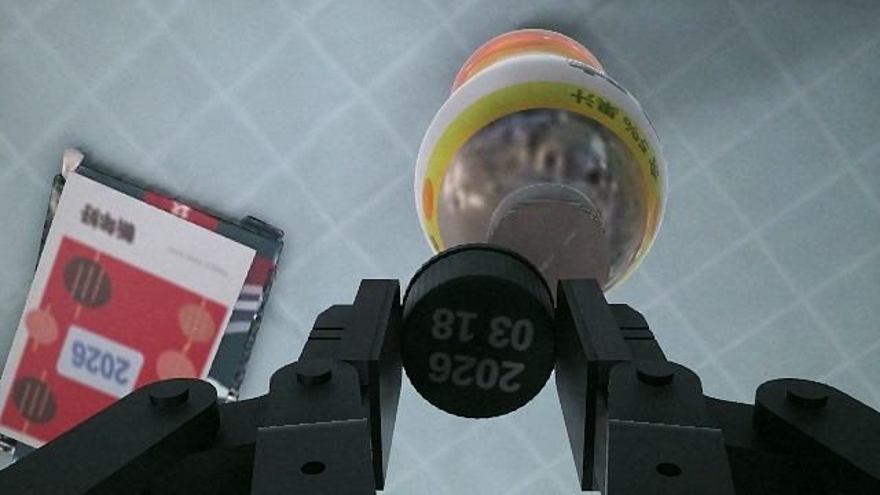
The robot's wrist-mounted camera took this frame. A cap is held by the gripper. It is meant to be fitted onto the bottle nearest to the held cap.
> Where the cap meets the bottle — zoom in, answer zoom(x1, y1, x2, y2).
zoom(240, 55, 680, 495)
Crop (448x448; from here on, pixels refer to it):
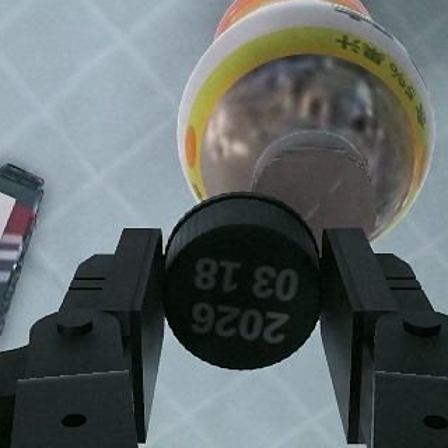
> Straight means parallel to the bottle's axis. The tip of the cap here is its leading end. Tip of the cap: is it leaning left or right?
Left.
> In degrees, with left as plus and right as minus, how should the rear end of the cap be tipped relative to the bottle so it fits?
+3°
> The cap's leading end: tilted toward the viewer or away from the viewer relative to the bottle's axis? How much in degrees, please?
0°
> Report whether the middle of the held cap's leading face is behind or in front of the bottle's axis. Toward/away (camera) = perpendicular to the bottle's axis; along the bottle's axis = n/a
Behind
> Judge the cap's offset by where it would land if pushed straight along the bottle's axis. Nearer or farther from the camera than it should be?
farther
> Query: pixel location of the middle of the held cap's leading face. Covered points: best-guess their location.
(241,265)
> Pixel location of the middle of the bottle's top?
(313,212)
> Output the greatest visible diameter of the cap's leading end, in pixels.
157 px
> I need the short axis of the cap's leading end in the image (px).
144 px
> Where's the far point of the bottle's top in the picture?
(313,271)
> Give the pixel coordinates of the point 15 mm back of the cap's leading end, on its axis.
(242,297)
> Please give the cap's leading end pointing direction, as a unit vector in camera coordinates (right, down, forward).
[0.03, -0.31, 0.95]
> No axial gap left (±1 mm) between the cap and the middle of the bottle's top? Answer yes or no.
No
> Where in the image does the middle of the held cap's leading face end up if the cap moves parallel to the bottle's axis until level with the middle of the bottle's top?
(242,253)
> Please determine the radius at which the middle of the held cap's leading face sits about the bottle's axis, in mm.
17 mm
